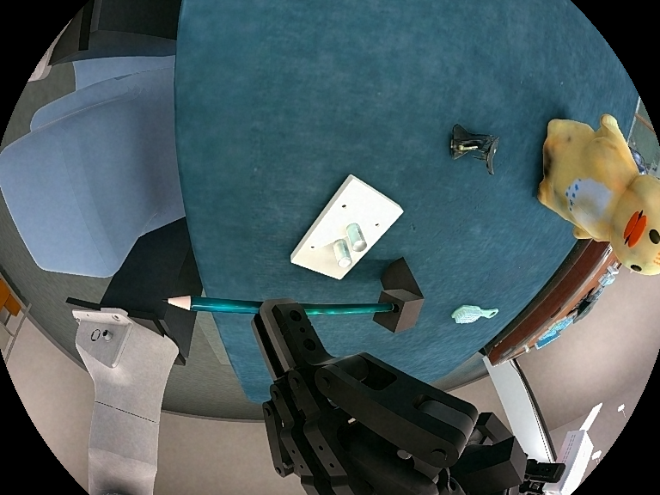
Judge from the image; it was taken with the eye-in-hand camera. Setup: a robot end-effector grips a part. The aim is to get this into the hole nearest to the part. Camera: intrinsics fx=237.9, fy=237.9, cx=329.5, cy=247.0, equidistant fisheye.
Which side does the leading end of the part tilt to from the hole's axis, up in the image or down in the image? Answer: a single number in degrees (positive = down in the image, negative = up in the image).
+3.9
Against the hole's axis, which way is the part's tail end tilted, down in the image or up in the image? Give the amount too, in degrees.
3.9° up
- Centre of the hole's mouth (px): (395, 308)
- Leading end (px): (391, 307)
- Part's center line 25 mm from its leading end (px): (373, 307)
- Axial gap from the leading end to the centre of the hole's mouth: 1 mm
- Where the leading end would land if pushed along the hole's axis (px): (392, 306)
